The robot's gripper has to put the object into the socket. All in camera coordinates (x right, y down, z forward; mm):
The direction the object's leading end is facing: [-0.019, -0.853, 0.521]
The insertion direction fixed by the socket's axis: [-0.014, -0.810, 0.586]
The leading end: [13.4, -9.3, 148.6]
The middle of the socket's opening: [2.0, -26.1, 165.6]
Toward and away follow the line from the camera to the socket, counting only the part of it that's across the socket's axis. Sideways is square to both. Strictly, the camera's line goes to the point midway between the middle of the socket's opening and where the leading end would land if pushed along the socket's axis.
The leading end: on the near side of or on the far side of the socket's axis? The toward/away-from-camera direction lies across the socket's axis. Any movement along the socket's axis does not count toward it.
near side

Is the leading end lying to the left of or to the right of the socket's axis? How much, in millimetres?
right, 11 mm

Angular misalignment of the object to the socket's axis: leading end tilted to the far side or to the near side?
near side
